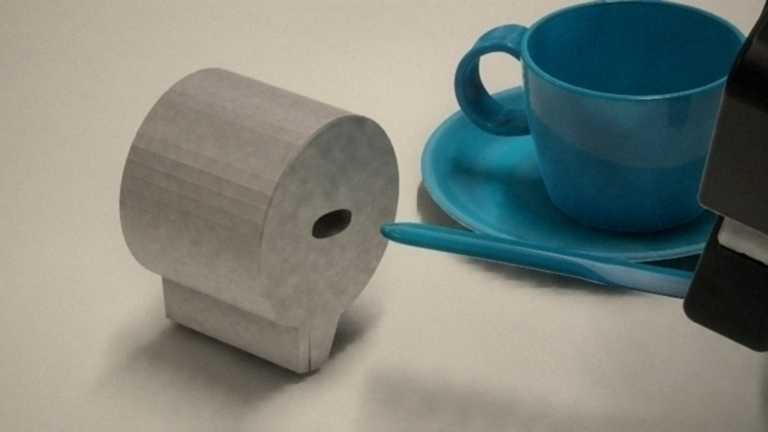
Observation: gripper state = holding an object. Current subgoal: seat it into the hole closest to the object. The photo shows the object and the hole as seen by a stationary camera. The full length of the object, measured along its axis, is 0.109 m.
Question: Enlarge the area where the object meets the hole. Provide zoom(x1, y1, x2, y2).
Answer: zoom(230, 72, 590, 432)
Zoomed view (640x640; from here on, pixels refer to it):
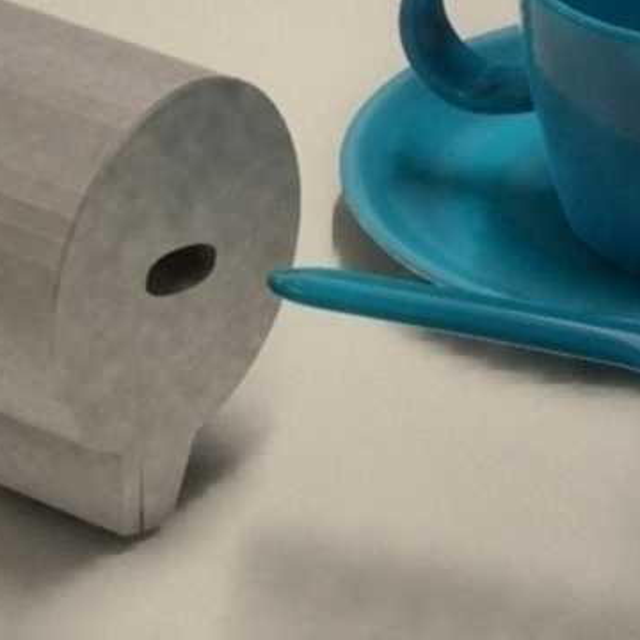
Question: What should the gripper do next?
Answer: Swing the object's tail end 9° down in the image and 9° closer to the camera, pivoting on its leading end. Shift the object 3.0 mm down in the image and 2.3 mm farther from the camera. Then guide it straight in.
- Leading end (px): [271, 278]
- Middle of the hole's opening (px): [181, 269]
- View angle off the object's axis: 67°
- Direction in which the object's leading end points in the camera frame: [-0.90, -0.16, 0.39]
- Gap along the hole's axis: 15.2 mm
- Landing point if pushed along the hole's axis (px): [179, 244]
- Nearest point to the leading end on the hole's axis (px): [273, 304]
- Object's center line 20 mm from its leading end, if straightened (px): [396, 324]
